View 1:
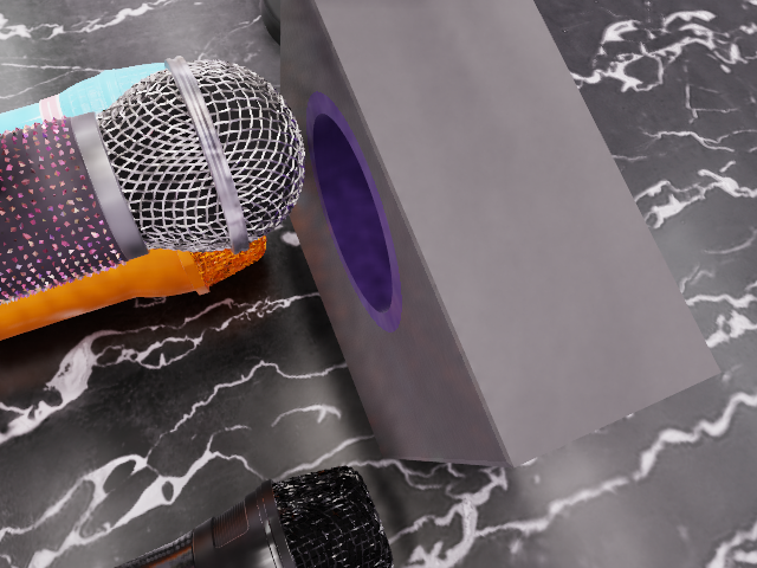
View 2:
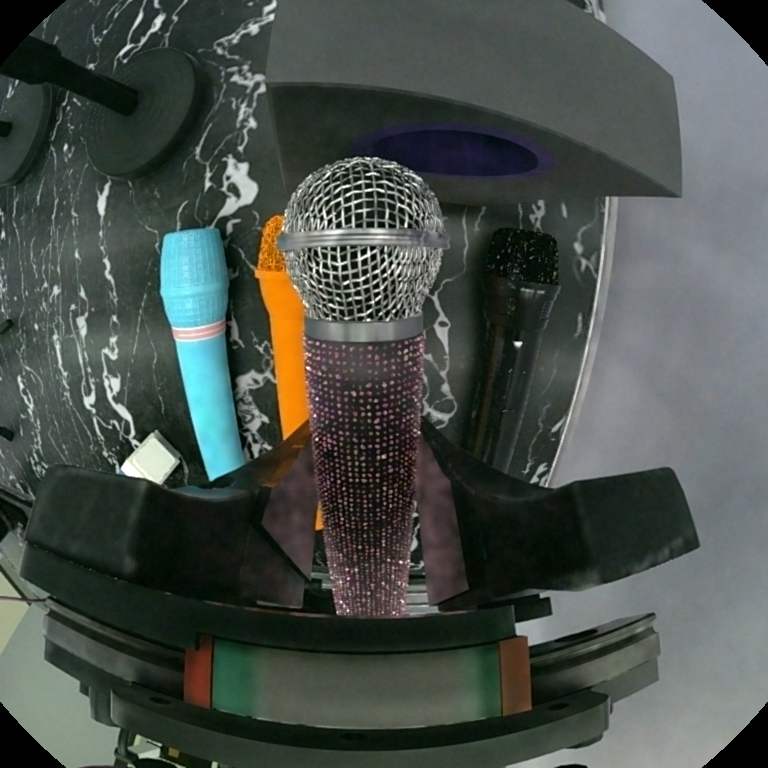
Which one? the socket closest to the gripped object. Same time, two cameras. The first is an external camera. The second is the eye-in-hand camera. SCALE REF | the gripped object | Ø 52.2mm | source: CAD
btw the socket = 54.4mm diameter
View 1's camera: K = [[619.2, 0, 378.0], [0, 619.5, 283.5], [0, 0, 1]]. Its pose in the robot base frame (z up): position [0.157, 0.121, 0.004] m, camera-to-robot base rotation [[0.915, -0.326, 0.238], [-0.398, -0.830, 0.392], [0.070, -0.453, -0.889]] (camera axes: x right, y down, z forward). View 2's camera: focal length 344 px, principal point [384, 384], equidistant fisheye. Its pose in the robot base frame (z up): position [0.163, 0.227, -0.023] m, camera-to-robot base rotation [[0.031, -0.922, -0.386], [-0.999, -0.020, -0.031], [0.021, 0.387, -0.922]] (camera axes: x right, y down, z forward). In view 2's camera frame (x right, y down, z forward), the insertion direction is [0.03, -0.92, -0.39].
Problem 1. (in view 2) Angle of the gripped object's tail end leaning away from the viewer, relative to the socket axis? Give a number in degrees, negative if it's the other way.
-1

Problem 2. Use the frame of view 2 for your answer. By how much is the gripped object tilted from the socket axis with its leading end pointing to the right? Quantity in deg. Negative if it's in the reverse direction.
-1

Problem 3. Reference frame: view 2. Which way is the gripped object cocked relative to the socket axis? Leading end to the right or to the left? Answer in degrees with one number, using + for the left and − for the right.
1

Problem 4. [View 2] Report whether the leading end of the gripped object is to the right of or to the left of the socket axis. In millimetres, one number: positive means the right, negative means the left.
-28

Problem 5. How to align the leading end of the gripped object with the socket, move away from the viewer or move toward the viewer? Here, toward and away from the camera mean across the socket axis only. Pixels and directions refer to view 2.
away

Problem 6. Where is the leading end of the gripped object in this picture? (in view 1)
[298, 132]

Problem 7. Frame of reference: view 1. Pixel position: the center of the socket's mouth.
[349, 216]

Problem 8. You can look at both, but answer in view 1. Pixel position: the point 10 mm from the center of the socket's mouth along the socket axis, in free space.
[314, 228]

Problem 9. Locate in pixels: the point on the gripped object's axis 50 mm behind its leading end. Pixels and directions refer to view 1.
[114, 186]

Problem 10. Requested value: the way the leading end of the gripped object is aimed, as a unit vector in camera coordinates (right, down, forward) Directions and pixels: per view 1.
[0.90, -0.34, 0.26]

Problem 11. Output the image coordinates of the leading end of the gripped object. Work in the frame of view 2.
[363, 160]

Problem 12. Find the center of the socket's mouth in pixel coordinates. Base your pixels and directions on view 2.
[453, 157]

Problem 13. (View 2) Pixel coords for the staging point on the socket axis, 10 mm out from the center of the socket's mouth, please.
[452, 186]

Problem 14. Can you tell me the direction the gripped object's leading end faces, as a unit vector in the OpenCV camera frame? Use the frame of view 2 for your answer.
[0.01, -0.93, -0.37]

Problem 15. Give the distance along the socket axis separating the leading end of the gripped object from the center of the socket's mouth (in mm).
4 mm

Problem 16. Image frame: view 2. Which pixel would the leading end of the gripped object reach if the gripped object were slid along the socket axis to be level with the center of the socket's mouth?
[363, 148]

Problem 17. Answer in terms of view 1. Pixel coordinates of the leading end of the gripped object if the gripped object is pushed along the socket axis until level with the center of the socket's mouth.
[311, 128]

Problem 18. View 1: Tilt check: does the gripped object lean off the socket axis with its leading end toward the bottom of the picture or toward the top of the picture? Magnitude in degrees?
up, 1°

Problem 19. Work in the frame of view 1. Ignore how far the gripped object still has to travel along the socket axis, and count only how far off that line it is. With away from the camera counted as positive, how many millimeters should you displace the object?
-13 mm

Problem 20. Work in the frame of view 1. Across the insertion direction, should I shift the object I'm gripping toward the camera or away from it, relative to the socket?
I should shift it toward the camera.

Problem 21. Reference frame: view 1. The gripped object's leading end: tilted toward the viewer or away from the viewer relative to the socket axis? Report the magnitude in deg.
away, 1°

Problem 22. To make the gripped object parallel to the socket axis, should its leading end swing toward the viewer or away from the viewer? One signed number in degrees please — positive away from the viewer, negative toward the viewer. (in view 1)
-1
